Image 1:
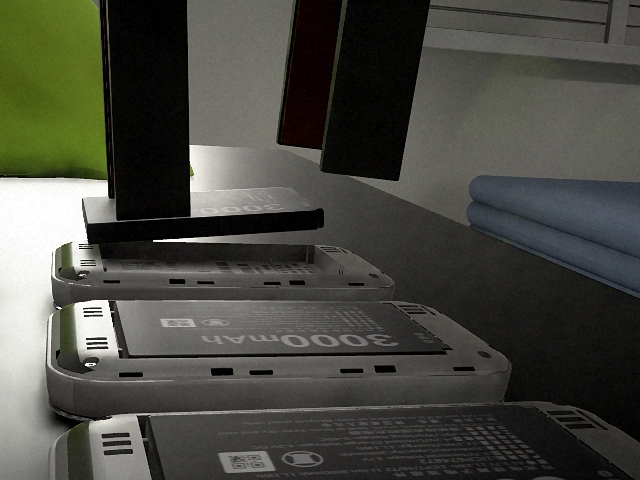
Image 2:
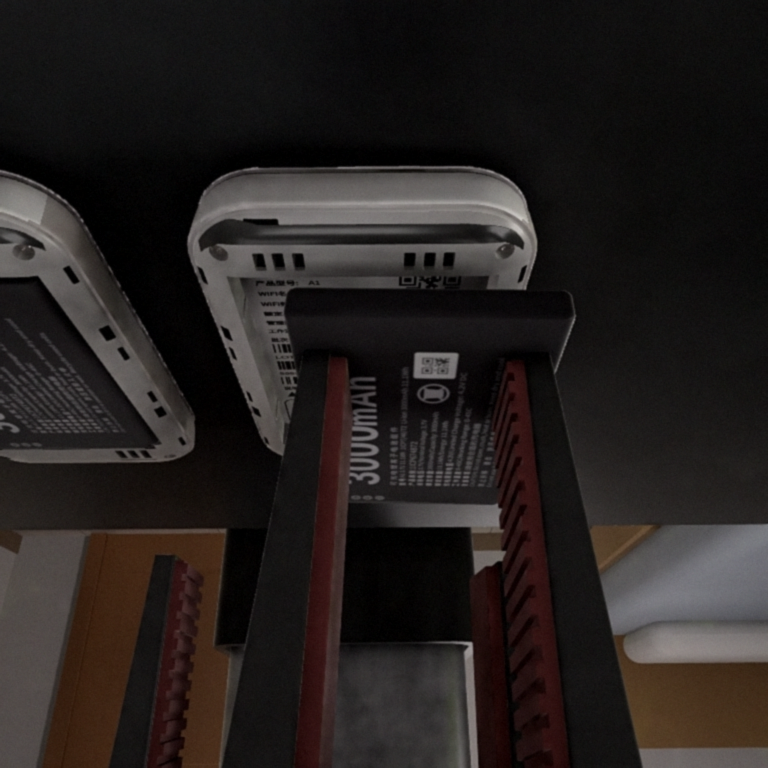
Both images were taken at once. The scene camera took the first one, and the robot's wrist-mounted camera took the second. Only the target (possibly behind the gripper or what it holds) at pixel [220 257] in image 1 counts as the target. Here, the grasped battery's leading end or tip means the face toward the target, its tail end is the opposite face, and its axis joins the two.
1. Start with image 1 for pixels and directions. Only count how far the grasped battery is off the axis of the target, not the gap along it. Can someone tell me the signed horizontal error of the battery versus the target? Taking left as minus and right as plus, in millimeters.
-7 mm
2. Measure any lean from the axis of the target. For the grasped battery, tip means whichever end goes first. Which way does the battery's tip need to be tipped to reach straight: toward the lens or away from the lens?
Toward the lens, by 2.5°.
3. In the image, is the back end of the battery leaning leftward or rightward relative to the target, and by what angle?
Leftward, 4.7°
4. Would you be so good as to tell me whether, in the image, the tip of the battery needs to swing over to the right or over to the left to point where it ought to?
It needs to swing 4.7° over to the left.
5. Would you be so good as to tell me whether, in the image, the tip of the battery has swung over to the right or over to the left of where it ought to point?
It has swung 4.7° over to the right.
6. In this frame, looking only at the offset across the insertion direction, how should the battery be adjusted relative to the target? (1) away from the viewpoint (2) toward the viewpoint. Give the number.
2
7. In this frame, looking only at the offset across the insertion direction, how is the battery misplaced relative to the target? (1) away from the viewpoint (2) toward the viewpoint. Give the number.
1
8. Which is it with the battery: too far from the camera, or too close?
Too far from the camera, 11 mm.
